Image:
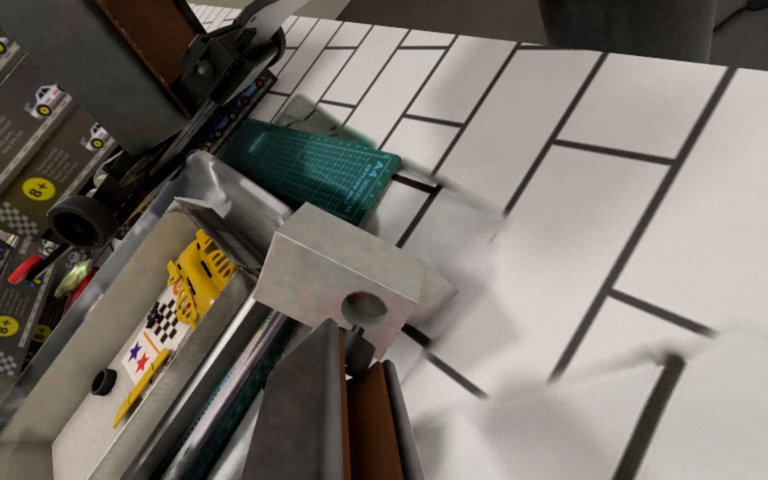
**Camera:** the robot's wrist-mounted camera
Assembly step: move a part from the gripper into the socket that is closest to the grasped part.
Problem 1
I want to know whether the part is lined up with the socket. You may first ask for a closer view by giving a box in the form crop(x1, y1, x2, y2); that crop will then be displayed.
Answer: crop(280, 200, 460, 380)
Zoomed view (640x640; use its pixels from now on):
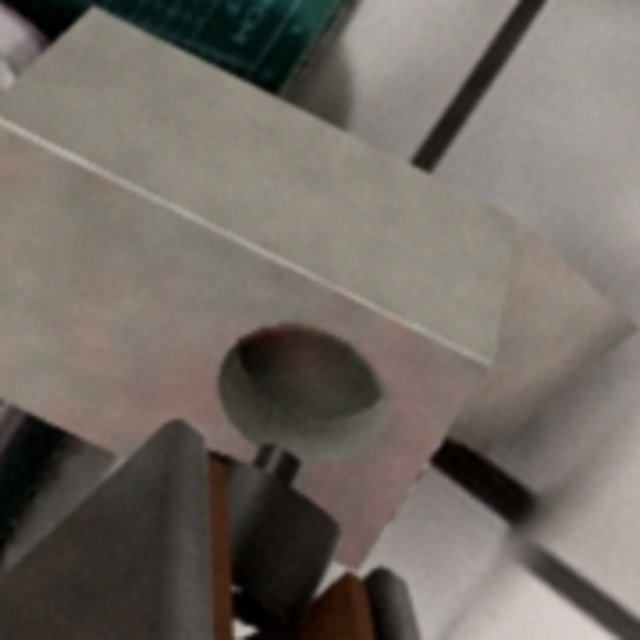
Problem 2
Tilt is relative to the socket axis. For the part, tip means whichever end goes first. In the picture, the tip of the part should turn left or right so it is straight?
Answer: left
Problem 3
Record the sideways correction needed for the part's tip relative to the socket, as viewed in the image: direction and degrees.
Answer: Left, 7°
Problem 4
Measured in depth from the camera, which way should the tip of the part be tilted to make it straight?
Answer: Away from the camera
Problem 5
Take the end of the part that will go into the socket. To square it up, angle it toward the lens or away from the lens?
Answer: Away from the lens
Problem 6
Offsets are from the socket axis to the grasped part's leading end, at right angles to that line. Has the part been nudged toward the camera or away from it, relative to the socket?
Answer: Toward it
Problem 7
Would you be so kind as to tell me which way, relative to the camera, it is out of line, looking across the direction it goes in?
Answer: Toward the camera
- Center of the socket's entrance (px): [300, 396]
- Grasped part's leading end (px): [281, 455]
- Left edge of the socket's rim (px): [220, 366]
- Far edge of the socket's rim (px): [277, 457]
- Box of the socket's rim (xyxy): [218, 325, 383, 463]
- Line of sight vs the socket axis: 39°
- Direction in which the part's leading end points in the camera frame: [0.43, -0.77, 0.47]
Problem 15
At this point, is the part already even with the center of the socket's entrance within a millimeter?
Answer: No
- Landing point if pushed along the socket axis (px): [325, 337]
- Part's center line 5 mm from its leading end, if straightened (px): [268, 492]
